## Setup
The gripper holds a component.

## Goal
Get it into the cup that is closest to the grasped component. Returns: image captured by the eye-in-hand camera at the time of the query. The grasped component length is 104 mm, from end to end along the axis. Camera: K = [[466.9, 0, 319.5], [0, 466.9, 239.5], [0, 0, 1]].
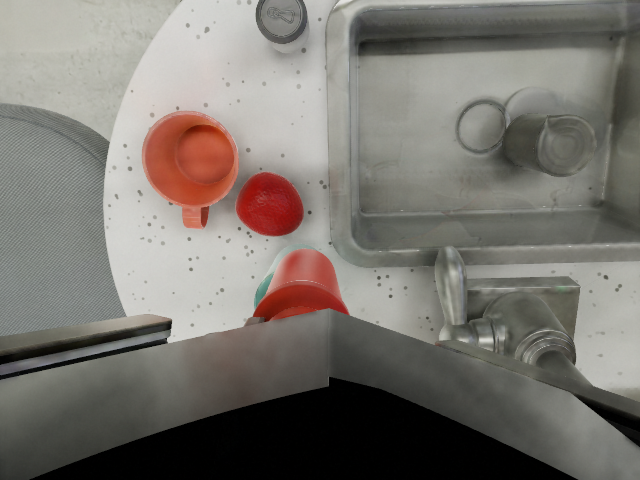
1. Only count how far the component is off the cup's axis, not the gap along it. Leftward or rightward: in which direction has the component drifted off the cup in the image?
Rightward

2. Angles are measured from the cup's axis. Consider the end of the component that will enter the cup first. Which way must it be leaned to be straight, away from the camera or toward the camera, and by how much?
Toward the camera, 4°

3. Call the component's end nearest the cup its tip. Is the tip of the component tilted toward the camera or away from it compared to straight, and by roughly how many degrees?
Away from the camera, 4°

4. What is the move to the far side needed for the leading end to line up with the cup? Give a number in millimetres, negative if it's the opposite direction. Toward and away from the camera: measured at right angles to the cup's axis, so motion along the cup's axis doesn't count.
+30.4

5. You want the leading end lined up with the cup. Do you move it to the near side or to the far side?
Far side

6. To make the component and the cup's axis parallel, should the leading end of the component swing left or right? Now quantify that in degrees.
0°
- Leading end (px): [305, 277]
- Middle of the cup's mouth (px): [294, 305]
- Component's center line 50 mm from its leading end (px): [302, 311]
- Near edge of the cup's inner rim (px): [298, 269]
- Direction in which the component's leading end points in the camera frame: [-0.01, -0.20, 0.98]
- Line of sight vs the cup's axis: 24°
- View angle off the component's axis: 16°
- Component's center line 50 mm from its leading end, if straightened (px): [301, 320]
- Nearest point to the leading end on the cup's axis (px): [290, 329]
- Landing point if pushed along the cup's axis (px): [307, 258]
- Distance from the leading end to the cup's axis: 30.7 mm
